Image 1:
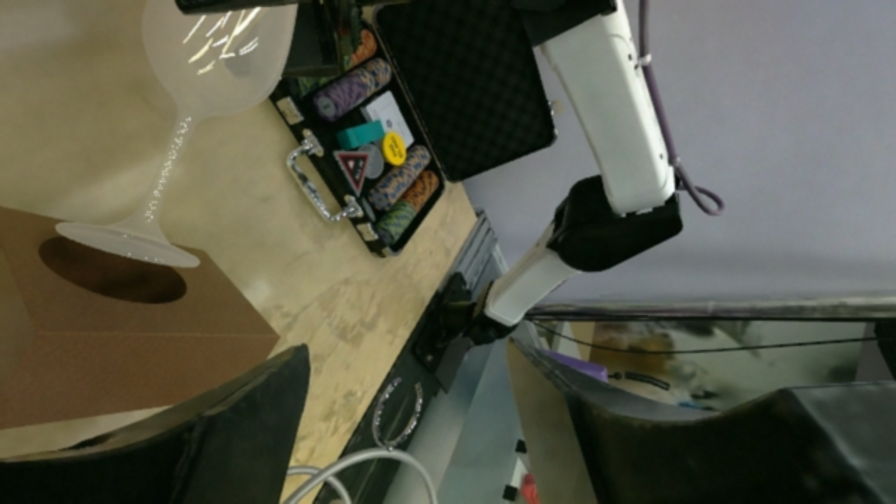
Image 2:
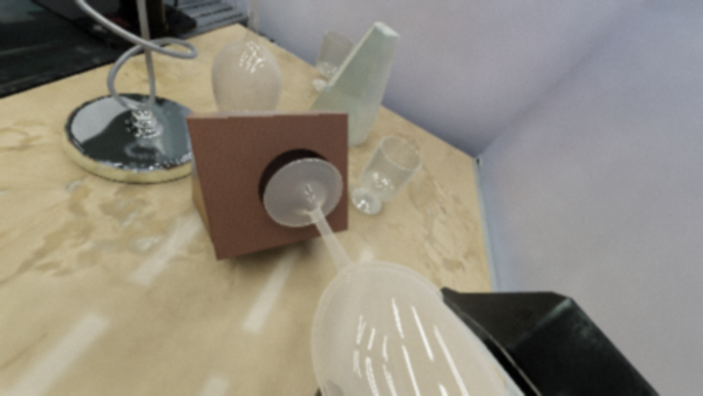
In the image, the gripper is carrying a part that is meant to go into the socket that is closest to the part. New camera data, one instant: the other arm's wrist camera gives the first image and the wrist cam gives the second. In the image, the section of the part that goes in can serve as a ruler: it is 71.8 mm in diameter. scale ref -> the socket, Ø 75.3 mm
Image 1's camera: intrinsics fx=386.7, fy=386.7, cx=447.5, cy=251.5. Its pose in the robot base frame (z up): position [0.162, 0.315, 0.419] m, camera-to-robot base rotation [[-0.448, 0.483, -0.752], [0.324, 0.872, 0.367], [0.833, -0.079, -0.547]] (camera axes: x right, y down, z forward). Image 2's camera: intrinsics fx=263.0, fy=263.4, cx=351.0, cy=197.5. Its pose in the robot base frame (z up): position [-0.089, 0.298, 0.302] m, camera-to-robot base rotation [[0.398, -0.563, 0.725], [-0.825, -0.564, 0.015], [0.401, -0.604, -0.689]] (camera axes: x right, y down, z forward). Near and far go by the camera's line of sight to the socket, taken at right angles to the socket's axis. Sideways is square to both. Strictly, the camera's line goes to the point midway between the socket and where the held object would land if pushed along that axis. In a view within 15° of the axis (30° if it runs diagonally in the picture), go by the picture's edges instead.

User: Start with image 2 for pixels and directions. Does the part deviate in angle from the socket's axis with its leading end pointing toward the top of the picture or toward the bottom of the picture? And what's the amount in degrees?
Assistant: 15 deg up
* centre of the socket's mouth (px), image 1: (121, 268)
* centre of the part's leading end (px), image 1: (133, 248)
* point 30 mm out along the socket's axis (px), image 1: (145, 228)
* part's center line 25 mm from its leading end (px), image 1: (149, 211)
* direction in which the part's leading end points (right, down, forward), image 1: [-0.34, 0.94, -0.07]
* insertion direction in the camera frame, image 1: [-0.55, 0.83, 0.06]
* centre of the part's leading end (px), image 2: (304, 193)
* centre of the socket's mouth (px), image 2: (300, 188)
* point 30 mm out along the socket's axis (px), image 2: (310, 199)
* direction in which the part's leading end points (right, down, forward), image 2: [-0.43, -0.56, 0.71]
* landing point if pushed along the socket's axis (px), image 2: (300, 188)
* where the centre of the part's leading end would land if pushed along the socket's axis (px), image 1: (120, 268)
